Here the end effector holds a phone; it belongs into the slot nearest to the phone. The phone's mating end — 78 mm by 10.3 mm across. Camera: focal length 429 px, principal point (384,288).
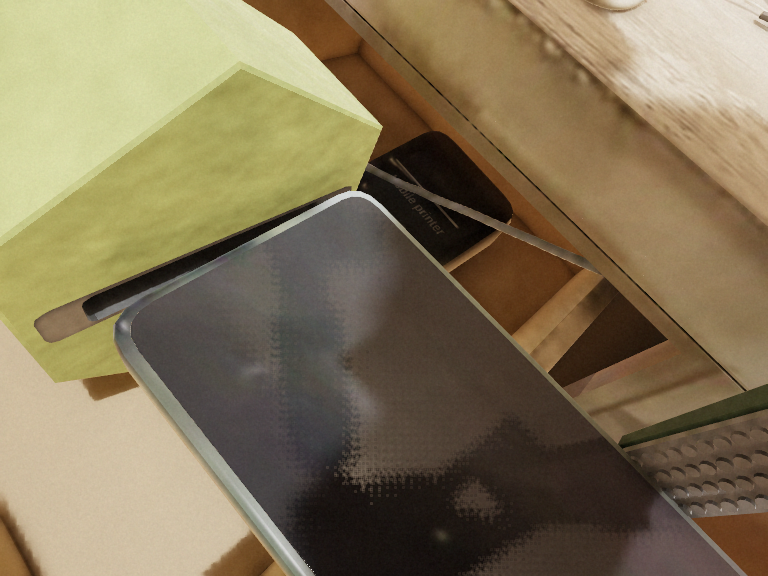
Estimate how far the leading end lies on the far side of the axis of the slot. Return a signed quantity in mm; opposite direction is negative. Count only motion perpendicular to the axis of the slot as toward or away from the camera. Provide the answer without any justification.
-19

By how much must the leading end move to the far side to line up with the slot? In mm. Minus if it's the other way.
+19

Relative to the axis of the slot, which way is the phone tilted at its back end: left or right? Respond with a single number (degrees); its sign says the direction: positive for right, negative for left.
+3.0

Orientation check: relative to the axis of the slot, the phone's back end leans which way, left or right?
right

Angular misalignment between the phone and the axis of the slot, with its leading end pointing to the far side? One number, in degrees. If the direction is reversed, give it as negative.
-1.3

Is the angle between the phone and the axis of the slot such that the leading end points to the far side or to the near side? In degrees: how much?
1.3° to the near side

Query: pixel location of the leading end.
(252,245)

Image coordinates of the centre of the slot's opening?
(227,250)

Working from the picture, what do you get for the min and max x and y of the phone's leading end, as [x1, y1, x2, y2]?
[114, 185, 351, 326]

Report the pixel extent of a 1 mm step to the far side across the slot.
1.6

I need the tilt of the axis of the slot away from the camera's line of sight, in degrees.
62.4

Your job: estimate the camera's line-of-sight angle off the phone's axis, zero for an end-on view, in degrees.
65.1

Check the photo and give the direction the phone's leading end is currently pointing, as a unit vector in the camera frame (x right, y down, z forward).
[-0.68, -0.72, 0.16]

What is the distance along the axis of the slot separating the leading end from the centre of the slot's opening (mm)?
13

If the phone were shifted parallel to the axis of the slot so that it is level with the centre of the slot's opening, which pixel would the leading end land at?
(224,210)
